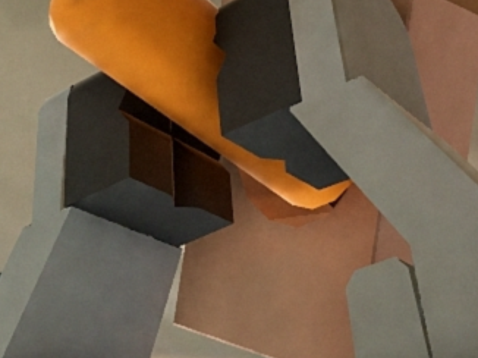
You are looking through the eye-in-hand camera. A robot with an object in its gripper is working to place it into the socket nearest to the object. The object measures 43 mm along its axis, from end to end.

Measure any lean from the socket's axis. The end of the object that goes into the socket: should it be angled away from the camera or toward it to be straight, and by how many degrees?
Away from the camera, 9°

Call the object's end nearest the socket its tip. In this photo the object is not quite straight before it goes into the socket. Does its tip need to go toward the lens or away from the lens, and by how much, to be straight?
Away from the lens, 9°

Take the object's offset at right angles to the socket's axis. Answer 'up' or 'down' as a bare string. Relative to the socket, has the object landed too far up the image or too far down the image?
down

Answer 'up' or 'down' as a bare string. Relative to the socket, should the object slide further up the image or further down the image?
up

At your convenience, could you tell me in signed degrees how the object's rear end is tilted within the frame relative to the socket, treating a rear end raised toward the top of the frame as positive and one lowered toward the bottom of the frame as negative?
+26°

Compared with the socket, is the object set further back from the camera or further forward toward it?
Further forward

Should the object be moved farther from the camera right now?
Yes

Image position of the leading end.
[325, 166]

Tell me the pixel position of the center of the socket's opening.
[292, 160]

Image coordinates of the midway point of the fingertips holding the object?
[216, 40]

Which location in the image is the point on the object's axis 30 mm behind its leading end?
[175, 48]

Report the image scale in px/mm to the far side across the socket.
6.4

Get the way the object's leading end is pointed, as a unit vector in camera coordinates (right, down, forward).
[0.58, 0.50, 0.64]

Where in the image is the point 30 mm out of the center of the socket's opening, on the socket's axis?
[156, 161]

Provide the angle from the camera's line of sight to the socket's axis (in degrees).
29°

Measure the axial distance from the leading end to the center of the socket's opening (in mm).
3 mm

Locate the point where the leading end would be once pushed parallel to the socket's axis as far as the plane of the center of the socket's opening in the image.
[333, 166]

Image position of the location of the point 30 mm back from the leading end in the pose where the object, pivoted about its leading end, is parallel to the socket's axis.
[190, 170]
